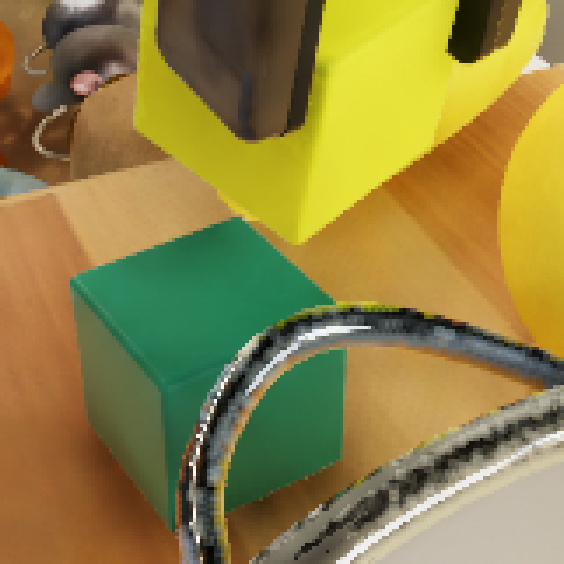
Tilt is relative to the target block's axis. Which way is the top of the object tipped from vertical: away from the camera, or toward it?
toward
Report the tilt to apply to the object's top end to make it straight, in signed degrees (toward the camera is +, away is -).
-12°
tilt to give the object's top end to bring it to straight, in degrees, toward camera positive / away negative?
-12°
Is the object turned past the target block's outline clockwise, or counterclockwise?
counterclockwise
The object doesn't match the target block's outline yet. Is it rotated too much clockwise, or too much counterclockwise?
It's rotated too much counterclockwise.
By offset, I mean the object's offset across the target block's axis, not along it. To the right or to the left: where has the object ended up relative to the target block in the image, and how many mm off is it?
To the right, 11.5 mm
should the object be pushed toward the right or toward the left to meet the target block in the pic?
toward the left
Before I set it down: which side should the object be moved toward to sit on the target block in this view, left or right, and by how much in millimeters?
Left, 11.5 millimeters
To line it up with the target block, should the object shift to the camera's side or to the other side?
the camera's side
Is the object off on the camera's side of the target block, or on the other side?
the other side
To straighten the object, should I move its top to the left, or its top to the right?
Top to the left
